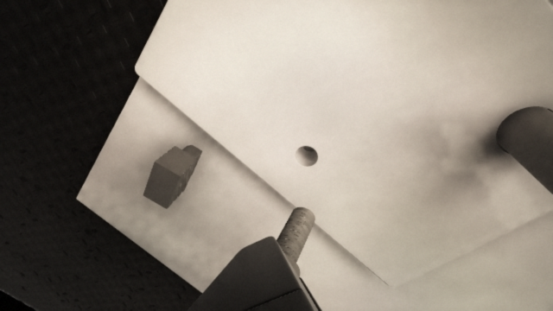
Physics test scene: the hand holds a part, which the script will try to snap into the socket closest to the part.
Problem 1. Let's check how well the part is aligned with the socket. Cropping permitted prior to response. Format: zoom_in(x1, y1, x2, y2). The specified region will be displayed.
zoom_in(220, 110, 410, 300)
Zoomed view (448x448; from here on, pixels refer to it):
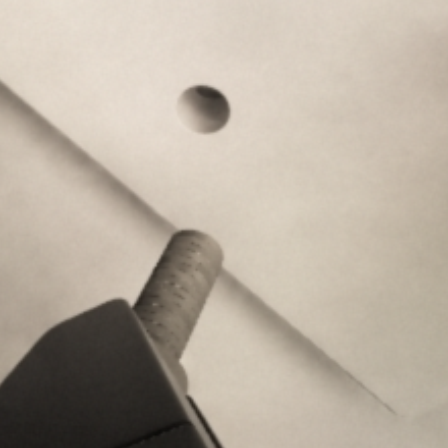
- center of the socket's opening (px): (202, 110)
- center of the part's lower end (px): (196, 251)
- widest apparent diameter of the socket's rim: 53 px
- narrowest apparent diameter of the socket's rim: 46 px
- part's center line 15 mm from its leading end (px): (156, 331)
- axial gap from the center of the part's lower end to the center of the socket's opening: 0.0252 m
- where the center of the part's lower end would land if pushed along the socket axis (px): (218, 160)
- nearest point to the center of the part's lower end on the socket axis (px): (176, 192)
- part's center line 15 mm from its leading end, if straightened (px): (178, 326)
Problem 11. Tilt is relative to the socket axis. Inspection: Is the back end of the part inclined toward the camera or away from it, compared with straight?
The back end is inclined 9° away from the camera.
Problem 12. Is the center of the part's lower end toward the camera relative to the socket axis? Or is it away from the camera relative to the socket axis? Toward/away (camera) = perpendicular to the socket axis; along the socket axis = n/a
away
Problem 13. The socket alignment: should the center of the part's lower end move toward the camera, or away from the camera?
toward
